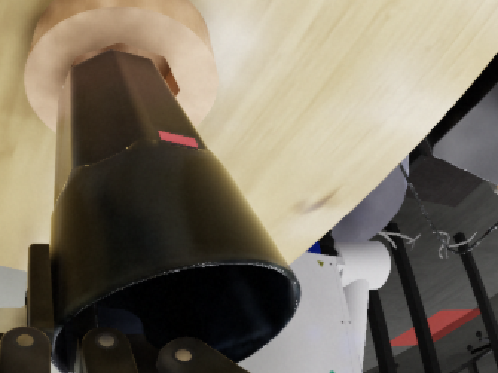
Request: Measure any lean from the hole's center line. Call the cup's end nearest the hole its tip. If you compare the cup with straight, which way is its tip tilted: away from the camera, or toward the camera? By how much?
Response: Away from the camera, 9 degrees

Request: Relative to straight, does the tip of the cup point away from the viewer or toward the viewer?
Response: away

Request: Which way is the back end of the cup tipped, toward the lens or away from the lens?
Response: Toward the lens

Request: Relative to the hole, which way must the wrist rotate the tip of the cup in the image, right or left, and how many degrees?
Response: Right, 10 degrees

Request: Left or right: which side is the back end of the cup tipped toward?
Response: Right

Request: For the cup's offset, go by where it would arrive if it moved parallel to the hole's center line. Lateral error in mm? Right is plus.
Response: -4.2 mm

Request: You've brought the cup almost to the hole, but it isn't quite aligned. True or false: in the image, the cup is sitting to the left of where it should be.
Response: True

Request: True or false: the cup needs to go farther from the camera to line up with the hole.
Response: True

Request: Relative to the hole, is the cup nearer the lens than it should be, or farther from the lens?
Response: Nearer
